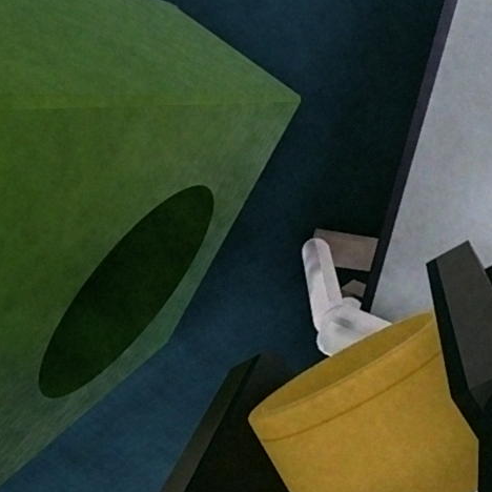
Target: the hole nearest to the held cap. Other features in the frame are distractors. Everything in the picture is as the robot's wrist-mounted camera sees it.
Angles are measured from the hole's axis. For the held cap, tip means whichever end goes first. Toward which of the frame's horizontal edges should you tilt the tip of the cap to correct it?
Toward the bottom edge
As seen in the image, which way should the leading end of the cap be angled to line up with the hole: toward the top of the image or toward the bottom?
bottom
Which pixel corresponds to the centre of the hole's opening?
(137, 291)
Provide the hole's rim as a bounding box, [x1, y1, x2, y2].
[38, 185, 213, 398]
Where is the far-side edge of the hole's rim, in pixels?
(165, 303)
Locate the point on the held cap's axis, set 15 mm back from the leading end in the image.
(399, 454)
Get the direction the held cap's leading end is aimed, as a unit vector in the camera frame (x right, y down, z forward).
[-0.48, -0.88, -0.02]
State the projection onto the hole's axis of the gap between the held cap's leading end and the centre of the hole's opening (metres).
0.0283 m
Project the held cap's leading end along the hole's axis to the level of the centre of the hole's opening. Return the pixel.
(174, 240)
